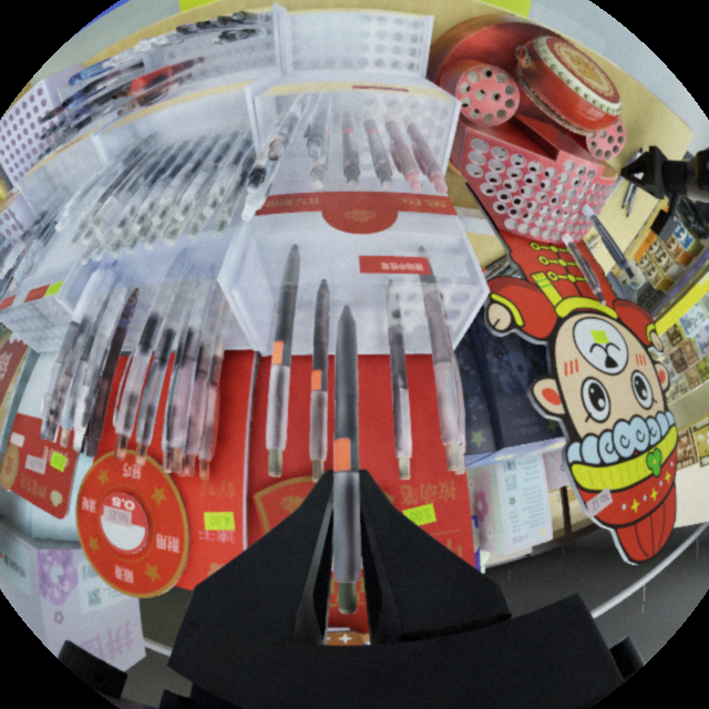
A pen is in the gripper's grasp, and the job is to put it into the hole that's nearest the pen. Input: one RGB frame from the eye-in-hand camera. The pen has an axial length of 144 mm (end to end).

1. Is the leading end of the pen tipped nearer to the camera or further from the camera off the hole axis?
further
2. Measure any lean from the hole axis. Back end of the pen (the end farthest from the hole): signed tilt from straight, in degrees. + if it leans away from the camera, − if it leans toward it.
-7°
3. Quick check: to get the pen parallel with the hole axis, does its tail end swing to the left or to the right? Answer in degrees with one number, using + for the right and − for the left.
+1
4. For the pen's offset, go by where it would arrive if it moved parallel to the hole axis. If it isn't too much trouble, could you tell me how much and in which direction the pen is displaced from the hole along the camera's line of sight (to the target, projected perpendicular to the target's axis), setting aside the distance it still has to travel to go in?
2.5 mm toward the camera
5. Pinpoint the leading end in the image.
(346, 306)
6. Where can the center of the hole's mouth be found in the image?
(346, 296)
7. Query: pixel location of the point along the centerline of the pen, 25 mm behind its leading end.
(346, 341)
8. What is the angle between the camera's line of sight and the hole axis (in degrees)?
49
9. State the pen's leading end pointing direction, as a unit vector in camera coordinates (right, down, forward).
[-0.01, -0.80, 0.59]
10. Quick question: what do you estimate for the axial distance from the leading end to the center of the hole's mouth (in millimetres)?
9.1
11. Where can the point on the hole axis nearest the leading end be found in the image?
(346, 309)
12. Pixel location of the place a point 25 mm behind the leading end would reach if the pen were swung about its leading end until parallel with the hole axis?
(347, 345)
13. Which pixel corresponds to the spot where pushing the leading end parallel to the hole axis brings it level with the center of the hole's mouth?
(346, 293)
